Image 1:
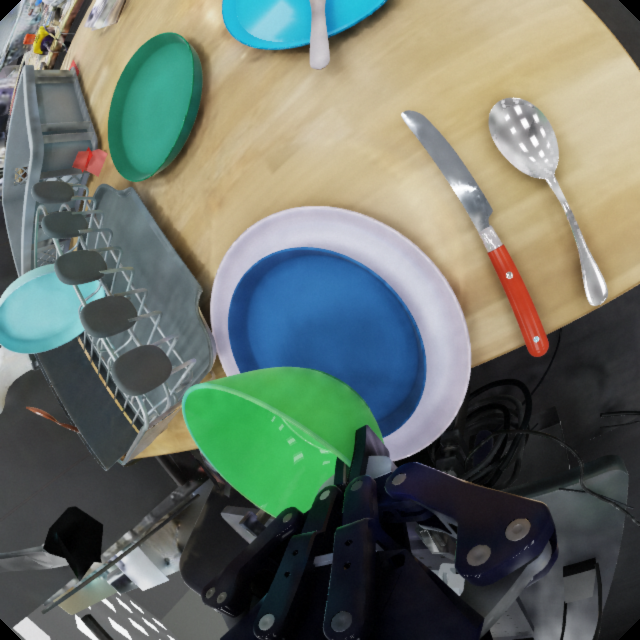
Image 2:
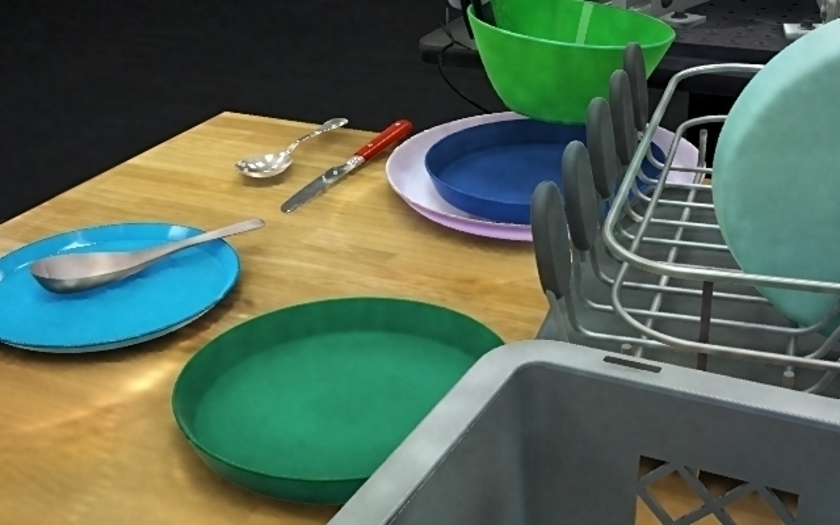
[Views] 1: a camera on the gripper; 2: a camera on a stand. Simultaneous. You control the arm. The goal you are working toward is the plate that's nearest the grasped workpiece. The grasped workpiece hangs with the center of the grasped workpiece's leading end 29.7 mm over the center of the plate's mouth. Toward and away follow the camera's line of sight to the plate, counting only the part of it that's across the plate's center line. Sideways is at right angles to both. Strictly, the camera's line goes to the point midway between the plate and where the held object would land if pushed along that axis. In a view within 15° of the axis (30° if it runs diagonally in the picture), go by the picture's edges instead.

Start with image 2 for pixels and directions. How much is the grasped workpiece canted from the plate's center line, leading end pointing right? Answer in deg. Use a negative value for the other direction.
-7
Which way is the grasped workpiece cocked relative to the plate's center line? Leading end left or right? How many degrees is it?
7° left
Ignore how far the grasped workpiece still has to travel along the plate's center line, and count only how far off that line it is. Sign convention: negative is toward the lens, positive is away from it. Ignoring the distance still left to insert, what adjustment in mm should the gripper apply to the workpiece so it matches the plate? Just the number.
-33.2
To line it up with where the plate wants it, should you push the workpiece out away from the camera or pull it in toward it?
Pull in
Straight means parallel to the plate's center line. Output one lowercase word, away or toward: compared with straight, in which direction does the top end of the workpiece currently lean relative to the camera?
away
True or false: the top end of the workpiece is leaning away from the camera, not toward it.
True
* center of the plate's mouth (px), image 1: (313, 360)
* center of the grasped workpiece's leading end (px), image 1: (322, 413)
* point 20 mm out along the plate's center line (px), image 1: (301, 372)
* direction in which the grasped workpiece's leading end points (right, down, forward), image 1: [0.47, -0.46, 0.75]
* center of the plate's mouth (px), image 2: (544, 157)
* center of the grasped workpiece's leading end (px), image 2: (557, 107)
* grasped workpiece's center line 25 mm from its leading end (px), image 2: (562, 76)
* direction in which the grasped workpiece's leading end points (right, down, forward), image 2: [-0.09, 0.91, 0.41]
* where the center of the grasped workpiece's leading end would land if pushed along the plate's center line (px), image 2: (557, 143)
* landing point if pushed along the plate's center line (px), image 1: (337, 392)
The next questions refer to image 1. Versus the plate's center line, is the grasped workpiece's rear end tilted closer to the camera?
no
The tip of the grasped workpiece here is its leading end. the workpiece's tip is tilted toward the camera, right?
yes
